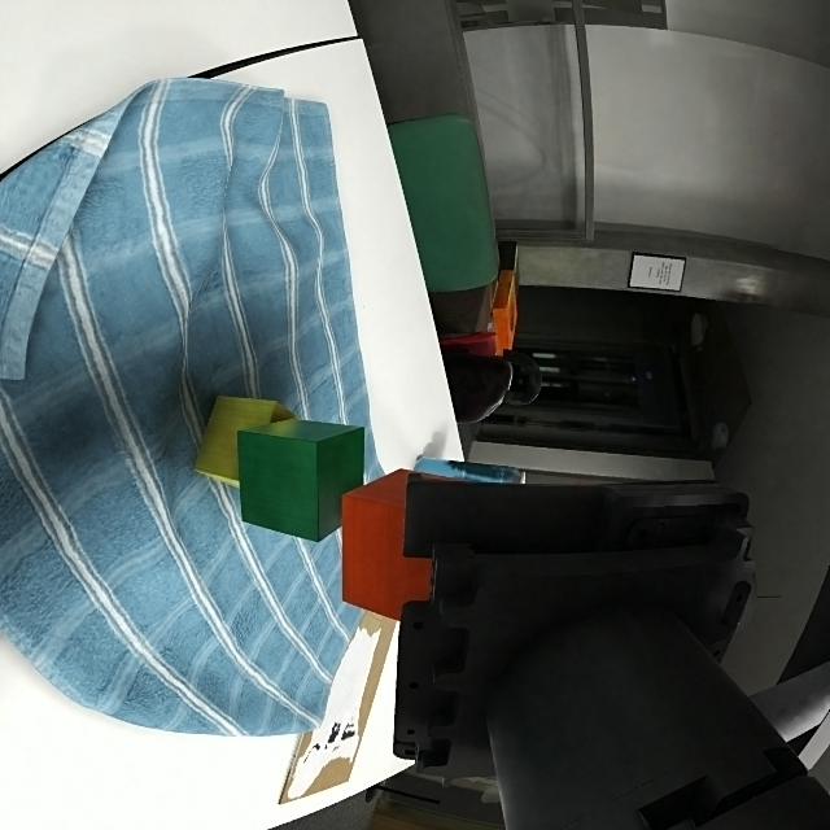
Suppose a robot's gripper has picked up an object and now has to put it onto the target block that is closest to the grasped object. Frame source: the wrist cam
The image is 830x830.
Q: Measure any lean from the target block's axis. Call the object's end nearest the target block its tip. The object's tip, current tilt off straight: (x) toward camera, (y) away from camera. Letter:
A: y
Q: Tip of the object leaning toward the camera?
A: No
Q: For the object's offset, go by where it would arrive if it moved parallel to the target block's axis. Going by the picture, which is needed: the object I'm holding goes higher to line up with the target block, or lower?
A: higher
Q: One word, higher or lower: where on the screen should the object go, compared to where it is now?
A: higher
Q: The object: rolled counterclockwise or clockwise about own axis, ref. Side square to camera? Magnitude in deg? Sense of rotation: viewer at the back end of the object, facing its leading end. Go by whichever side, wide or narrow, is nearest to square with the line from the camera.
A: 27.5° counterclockwise
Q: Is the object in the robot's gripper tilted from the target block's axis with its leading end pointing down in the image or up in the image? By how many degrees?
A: 3.6° up
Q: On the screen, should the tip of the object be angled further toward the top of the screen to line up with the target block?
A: No
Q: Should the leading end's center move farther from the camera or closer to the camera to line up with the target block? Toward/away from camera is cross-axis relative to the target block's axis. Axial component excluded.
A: Farther
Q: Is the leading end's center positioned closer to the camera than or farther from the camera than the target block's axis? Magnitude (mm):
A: 13.7 mm closer
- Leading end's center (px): [372, 531]
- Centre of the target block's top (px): [343, 481]
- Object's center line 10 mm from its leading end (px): [391, 536]
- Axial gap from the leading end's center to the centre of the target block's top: 26.0 mm
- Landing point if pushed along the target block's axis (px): [323, 521]
